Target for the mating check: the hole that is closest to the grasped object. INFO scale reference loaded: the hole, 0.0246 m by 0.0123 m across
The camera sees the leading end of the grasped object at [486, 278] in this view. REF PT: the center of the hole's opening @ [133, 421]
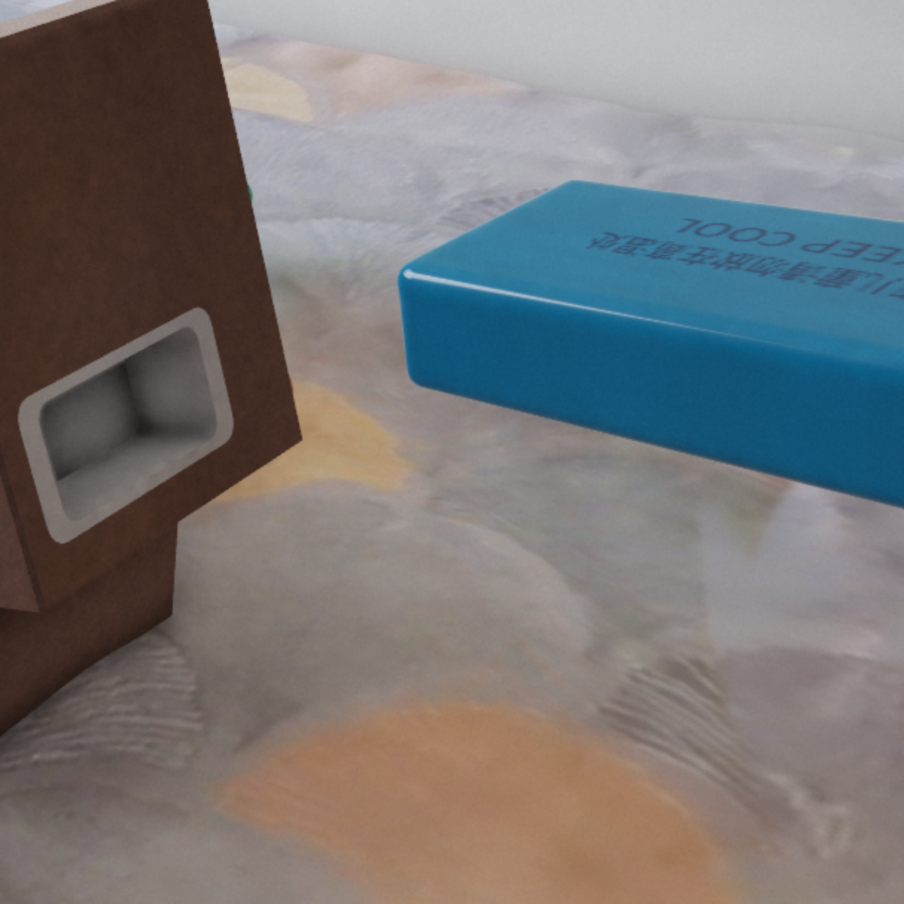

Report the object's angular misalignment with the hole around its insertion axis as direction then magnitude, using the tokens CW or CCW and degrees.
CCW 3
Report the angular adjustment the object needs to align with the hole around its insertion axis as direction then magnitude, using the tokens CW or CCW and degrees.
CW 3
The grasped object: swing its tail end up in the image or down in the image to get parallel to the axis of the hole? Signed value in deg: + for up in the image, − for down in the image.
11
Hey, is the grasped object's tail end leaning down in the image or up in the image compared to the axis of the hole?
down
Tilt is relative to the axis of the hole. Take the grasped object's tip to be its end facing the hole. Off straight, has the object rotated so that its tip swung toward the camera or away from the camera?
Away from the camera
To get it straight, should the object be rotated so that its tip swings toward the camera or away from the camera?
Toward the camera
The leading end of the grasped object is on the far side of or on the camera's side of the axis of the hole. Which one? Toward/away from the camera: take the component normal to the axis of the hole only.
far side
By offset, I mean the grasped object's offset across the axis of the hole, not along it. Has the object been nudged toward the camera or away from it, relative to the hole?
Away from it
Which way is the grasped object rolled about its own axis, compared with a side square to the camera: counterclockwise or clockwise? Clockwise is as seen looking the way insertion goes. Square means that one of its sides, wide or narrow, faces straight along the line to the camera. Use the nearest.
counterclockwise
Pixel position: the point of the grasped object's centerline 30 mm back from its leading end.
[813, 339]
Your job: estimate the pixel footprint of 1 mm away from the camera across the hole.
6.8
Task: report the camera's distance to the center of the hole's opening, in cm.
17.3 cm
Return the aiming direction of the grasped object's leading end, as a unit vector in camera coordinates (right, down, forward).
[-0.64, -0.28, 0.71]
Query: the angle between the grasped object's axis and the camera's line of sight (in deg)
52 degrees
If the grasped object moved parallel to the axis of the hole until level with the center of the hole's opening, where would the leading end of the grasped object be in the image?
[143, 295]
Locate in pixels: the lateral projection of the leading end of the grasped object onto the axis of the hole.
[473, 426]
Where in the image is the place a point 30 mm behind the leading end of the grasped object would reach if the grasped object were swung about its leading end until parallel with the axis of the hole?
[846, 260]
